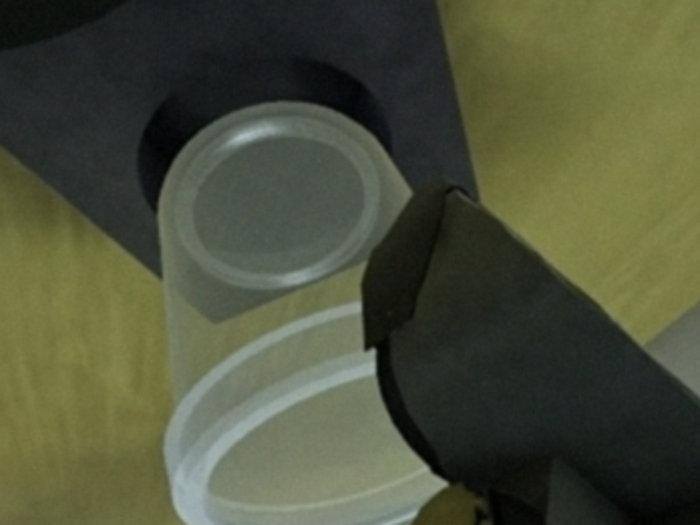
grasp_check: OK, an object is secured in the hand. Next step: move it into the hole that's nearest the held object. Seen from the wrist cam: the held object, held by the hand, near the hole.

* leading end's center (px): (280, 206)
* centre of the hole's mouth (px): (271, 171)
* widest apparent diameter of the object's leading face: 233 px
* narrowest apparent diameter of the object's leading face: 187 px
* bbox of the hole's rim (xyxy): [136, 55, 392, 253]
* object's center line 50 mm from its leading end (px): (357, 424)
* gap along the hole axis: 8.8 mm
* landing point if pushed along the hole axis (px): (269, 170)
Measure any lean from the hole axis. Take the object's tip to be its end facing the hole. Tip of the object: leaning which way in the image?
Left
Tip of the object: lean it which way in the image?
Right
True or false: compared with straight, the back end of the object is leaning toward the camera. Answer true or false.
true
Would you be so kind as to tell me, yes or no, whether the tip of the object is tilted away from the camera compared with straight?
Yes
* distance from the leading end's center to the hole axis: 0.4 mm
